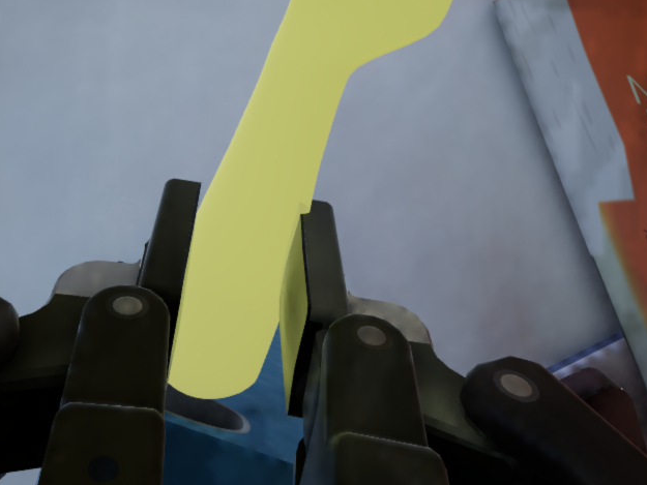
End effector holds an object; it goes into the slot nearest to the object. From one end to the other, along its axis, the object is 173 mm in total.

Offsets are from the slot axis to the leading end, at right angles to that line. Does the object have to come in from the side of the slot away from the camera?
Yes
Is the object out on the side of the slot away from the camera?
Yes
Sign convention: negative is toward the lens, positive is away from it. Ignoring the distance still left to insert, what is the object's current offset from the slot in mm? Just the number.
2
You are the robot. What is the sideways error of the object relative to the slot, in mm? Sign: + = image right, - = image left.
+2 mm
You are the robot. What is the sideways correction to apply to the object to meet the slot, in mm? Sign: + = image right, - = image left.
-2 mm
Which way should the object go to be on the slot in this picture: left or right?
left
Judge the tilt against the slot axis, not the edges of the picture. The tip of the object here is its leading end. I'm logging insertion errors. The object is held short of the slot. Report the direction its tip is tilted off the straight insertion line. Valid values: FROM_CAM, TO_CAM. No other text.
FROM_CAM
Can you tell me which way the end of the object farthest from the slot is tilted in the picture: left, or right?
Left
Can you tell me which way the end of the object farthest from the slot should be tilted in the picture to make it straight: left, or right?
Right
